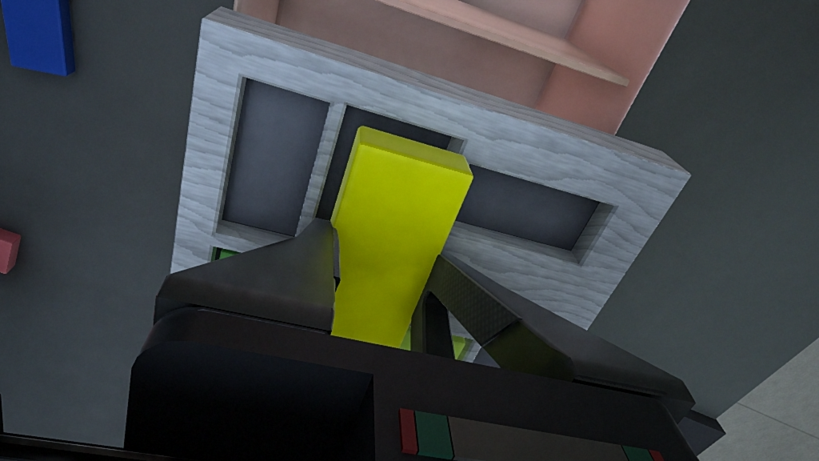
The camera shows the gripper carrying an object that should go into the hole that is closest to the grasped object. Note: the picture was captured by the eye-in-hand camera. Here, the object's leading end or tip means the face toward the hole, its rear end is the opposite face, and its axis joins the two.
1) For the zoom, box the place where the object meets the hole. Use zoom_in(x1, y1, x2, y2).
zoom_in(150, 0, 560, 410)
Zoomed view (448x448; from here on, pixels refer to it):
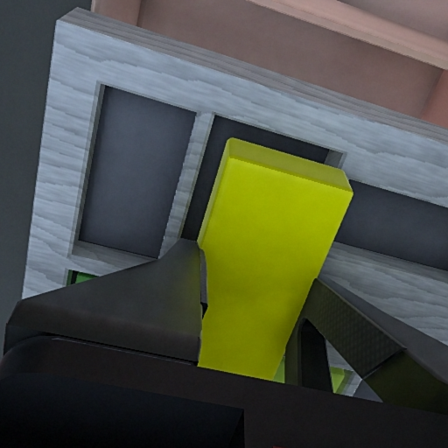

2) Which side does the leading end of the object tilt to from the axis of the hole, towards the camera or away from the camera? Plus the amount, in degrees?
Away, 1°

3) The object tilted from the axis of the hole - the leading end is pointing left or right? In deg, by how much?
Left, 1°

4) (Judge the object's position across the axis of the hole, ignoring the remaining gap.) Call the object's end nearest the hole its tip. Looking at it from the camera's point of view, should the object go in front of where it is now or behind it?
front

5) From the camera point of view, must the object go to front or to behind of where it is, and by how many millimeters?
To front, 2.1 mm

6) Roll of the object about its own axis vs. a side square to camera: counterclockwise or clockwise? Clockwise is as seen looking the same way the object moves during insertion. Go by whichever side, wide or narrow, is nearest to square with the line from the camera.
Clockwise
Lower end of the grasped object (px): (251, 256)
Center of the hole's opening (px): (243, 244)
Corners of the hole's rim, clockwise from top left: (213, 112), (346, 153), (266, 345), (154, 321)
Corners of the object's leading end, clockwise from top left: (228, 134), (345, 169), (269, 352), (169, 331)
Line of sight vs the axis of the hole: 31°
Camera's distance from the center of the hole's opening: 14.4 cm
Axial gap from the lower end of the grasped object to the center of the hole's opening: 2.7 mm
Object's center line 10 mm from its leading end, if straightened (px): (252, 278)
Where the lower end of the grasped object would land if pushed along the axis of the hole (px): (251, 250)
